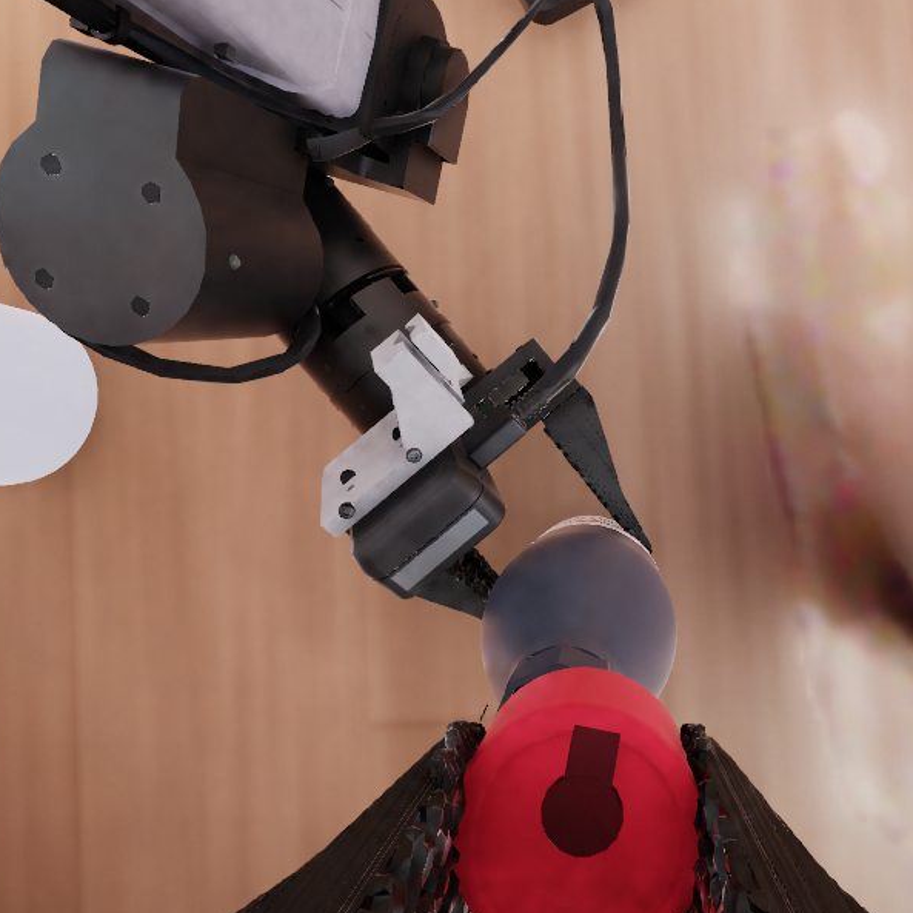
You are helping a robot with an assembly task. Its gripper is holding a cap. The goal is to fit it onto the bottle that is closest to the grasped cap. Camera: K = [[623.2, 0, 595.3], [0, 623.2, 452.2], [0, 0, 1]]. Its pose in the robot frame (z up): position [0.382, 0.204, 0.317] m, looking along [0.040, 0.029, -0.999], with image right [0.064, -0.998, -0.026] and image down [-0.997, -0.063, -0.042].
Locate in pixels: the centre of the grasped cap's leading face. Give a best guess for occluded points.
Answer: (583, 773)
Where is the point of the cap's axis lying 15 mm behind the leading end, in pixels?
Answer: (578, 824)
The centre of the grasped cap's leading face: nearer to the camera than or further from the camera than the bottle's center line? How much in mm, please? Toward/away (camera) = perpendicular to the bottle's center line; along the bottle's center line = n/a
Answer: nearer, 4.8 mm
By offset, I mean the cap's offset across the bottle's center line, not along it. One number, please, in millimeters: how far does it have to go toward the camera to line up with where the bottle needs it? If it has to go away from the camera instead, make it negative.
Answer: -4.8 mm
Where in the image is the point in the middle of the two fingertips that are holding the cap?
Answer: (582, 761)
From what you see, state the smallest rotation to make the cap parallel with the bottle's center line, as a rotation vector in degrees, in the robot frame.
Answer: [0, -2, 0]
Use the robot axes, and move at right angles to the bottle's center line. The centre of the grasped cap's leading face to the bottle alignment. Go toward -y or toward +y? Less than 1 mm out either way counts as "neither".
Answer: +y
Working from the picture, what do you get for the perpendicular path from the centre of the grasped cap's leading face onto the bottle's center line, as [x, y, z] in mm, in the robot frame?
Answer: [-4.3, 5.8, 0.0]
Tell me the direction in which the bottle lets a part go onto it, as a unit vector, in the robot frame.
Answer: [0.00, 0.00, -1.00]
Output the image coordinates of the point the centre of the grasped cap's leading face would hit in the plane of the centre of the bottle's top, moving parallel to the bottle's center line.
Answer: (589, 713)
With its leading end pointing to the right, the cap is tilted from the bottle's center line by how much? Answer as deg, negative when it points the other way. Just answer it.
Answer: 0
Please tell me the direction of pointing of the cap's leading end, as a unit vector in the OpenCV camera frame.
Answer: [0.02, 0.08, 1.00]
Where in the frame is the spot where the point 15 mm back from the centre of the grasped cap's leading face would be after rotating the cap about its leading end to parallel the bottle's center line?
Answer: (578, 828)
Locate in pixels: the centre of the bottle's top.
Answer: (557, 733)
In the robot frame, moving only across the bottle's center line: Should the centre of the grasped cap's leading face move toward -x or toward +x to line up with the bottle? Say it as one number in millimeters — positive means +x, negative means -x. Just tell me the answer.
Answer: -4.3
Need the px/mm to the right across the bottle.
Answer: 5.2
